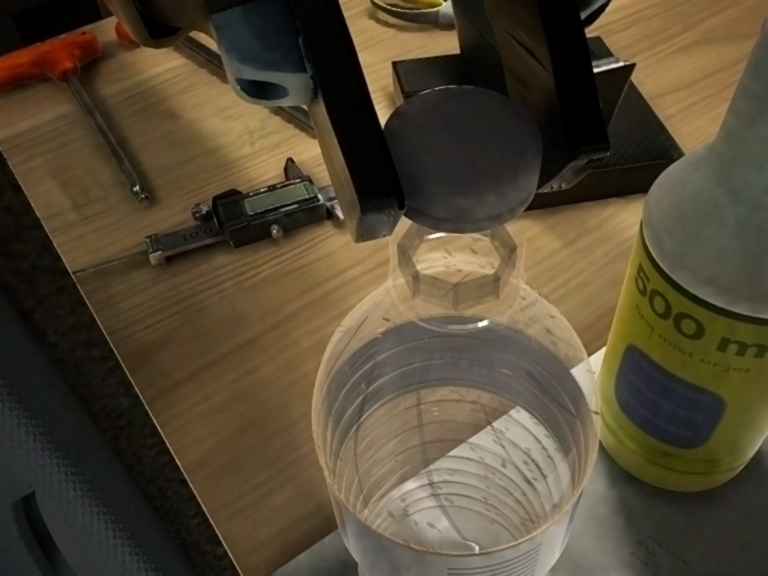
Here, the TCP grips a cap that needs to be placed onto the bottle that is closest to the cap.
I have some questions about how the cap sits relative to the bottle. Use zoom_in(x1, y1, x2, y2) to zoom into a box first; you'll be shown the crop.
zoom_in(300, 80, 540, 320)
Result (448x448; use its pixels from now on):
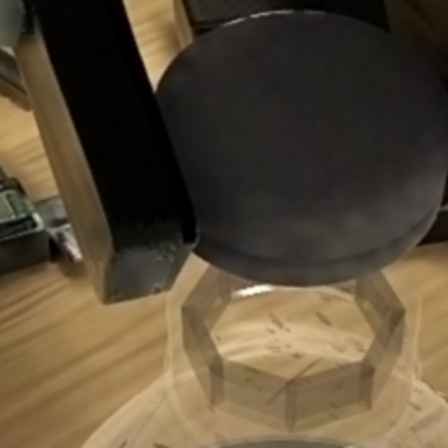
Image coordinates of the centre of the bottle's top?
[292, 308]
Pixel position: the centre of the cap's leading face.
[295, 179]
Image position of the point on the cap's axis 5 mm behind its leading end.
[298, 138]
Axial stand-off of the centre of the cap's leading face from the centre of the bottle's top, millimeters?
11.9 mm
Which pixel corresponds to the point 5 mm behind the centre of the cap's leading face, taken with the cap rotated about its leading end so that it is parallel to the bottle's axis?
[296, 134]
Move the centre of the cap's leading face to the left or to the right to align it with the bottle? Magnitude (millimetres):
0.0 mm
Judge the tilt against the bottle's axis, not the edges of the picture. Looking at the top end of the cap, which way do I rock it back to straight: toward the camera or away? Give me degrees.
Away from the camera, 6°
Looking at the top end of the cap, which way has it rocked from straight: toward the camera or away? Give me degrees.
Toward the camera, 6°
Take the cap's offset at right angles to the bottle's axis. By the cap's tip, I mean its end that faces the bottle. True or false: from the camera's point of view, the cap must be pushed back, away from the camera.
False
